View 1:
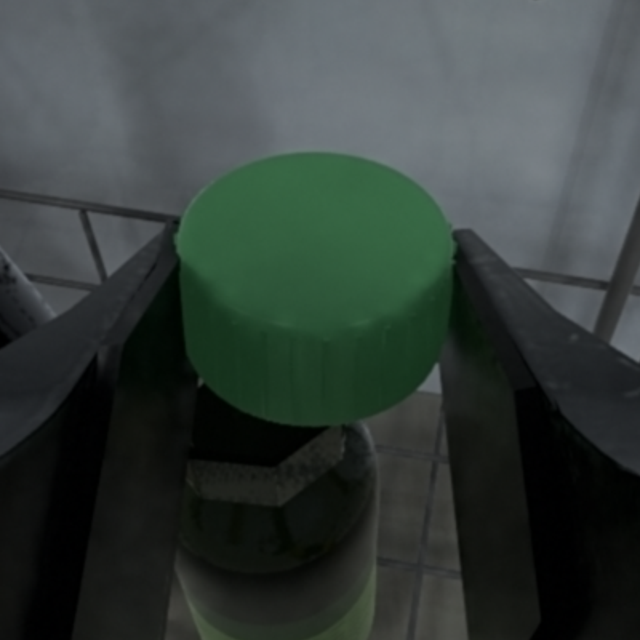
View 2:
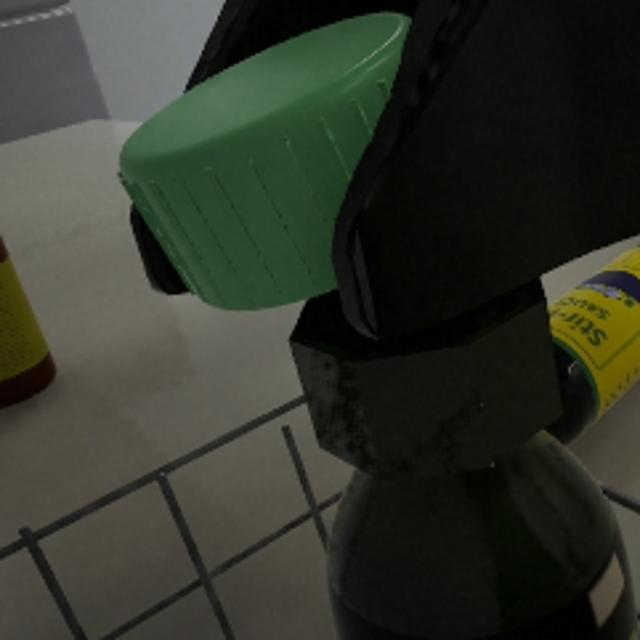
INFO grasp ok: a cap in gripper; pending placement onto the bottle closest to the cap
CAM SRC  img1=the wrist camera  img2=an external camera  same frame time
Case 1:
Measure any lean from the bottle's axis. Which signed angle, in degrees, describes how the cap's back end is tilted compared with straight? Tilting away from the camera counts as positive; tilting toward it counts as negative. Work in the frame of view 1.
+13°
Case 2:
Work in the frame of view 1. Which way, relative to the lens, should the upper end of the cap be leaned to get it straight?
Toward the lens
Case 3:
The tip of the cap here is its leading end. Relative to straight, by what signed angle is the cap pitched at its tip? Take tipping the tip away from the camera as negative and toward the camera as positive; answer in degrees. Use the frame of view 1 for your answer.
+13°
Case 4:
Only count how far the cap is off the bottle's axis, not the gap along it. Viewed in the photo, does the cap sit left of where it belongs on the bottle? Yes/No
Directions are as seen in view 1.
No
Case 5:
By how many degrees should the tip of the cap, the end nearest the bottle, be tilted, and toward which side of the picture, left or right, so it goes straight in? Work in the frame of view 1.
4° to the right
